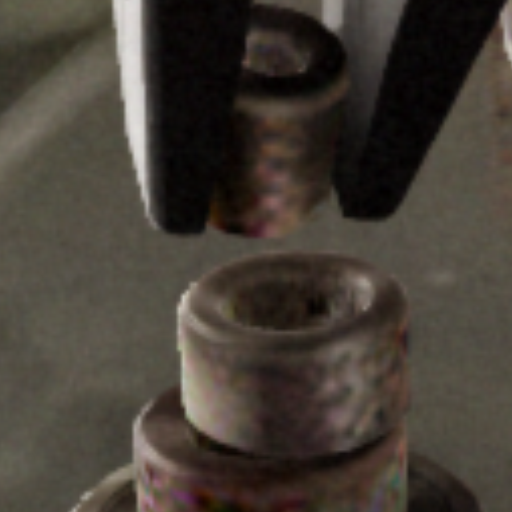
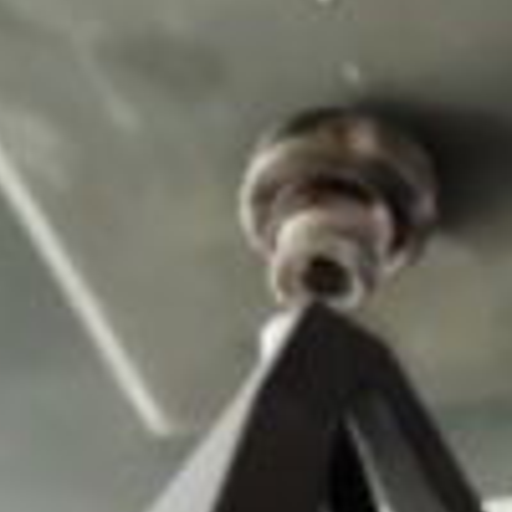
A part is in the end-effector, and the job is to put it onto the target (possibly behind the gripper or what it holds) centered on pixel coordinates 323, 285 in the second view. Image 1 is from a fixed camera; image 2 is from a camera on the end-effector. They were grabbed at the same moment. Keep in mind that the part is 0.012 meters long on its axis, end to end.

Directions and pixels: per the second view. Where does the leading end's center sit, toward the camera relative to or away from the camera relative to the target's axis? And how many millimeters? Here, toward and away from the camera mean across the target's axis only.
2.2 mm away

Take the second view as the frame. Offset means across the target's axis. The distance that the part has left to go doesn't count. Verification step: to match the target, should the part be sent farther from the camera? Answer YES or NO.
NO

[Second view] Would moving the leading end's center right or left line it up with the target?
right

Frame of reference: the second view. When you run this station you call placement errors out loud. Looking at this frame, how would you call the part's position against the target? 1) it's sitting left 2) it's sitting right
1

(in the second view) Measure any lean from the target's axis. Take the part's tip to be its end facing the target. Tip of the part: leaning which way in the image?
Left

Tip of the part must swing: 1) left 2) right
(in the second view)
2
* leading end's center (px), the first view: (248, 192)
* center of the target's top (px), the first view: (293, 294)
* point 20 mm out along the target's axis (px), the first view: (279, 26)
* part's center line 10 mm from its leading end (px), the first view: (267, 76)
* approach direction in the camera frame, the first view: [0.04, 0.89, 0.46]
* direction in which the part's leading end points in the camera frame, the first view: [-0.14, 0.75, 0.65]
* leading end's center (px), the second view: (300, 332)
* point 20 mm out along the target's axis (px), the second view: (299, 388)
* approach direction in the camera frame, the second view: [0.13, -0.63, 0.77]
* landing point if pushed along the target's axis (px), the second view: (309, 293)
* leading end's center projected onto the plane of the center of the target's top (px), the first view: (253, 296)
